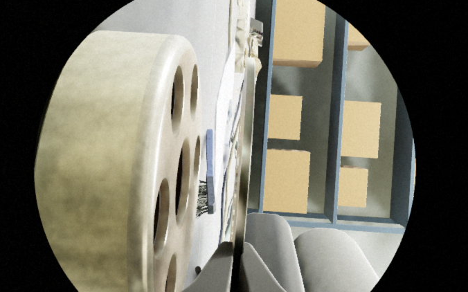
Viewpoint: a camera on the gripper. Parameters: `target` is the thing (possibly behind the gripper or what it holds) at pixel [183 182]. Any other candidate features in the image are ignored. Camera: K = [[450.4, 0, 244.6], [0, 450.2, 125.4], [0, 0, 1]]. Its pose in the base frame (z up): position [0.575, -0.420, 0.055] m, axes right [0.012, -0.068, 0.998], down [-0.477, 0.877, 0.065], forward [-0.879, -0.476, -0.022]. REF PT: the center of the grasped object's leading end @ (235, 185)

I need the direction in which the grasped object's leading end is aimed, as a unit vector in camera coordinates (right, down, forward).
[-1.00, -0.08, -0.03]
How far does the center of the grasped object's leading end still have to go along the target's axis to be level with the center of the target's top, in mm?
18.8 mm
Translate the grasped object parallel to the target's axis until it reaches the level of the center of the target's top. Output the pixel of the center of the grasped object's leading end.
(183, 182)
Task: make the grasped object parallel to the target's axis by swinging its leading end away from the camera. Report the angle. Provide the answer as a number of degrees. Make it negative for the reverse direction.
3
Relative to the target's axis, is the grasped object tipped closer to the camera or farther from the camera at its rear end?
Farther
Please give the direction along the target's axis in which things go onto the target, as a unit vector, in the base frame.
[0.00, 0.00, -1.00]
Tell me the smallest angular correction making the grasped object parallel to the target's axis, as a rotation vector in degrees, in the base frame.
[0, 3, 0]
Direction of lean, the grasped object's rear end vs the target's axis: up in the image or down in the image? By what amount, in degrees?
1° down
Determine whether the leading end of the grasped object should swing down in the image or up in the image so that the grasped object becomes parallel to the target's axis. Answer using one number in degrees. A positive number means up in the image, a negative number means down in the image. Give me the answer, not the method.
-1
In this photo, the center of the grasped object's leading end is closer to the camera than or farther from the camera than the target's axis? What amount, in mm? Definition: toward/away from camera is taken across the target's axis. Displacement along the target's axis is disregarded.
Unclear from this view: probably between 4.0 mm closer and 7.0 mm farther. A closer look or another angle would help.
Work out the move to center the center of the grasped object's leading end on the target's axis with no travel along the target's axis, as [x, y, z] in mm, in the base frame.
[-0.6, -0.2, 0.0]
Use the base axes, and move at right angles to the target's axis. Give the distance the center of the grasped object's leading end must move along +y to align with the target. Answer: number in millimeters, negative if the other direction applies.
-0.2
